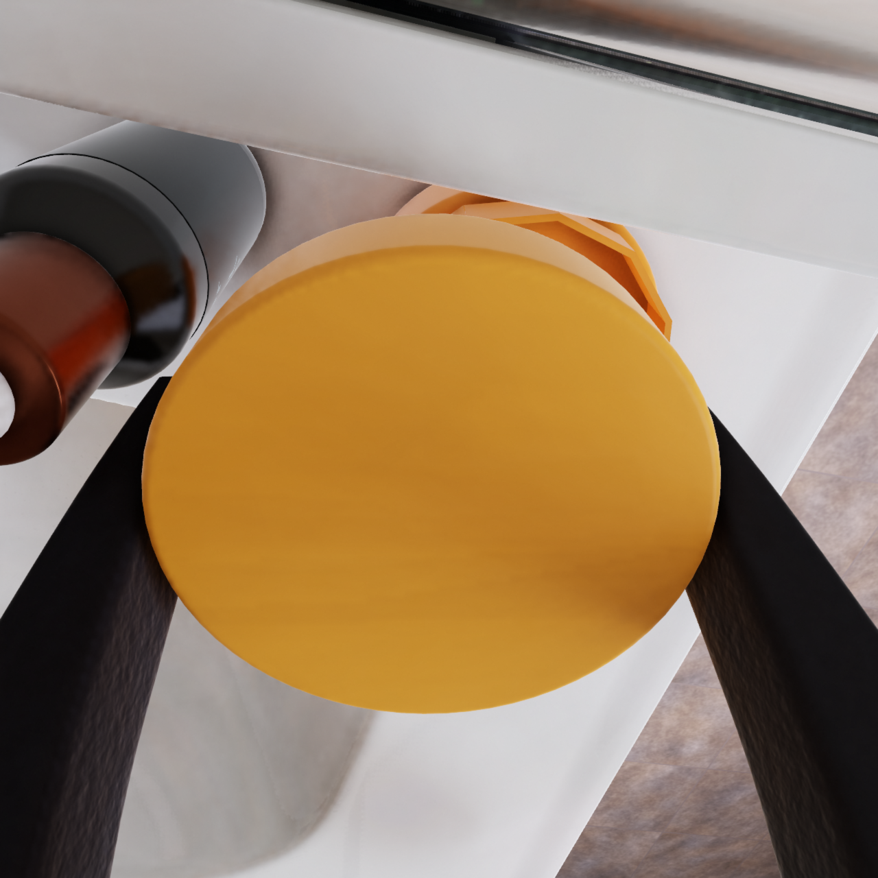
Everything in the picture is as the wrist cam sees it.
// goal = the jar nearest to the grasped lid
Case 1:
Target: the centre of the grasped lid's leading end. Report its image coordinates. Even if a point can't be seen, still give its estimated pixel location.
[432, 465]
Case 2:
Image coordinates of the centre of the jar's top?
[516, 371]
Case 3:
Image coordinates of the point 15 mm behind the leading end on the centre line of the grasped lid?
[434, 528]
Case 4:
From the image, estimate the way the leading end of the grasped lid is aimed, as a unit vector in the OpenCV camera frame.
[-0.03, -0.52, 0.85]
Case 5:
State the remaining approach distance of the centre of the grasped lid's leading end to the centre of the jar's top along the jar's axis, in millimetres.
46.2 mm
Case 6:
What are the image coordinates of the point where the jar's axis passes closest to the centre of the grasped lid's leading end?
[554, 503]
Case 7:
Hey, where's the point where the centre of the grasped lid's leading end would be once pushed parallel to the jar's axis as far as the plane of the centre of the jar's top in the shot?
[426, 339]
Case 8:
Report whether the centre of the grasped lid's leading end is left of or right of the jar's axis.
Left
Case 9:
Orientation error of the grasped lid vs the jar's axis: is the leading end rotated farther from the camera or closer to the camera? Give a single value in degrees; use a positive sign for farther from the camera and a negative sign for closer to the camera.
0.8
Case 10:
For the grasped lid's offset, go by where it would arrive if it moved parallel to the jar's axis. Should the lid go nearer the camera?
No
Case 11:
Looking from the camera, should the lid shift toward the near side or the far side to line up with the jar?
Far side
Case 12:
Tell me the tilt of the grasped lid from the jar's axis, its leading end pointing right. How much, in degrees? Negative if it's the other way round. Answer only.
0.4
